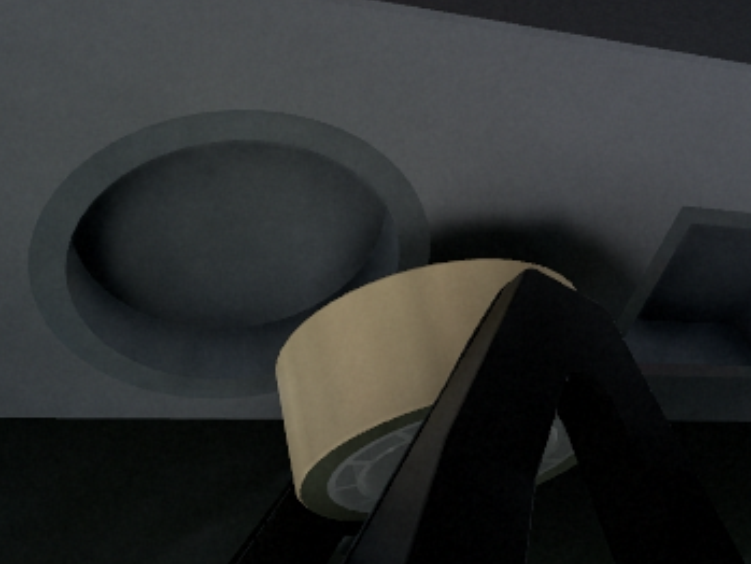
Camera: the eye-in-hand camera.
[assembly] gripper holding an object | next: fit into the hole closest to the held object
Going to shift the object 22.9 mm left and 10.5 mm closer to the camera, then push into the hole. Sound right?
No. Tilt the object's tail end 14.5° closer to the camera, pivoting on its leading end. Then make that move, and guide it straight in.
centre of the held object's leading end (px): [431, 343]
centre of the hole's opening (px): [239, 272]
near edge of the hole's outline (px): [201, 143]
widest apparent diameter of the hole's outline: 335 px
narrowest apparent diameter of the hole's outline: 238 px
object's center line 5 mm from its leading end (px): [439, 376]
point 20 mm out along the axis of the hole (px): [253, 387]
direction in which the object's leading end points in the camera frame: [-0.24, -0.84, 0.49]
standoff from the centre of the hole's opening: 10.3 mm
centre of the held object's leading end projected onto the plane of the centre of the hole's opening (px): [415, 290]
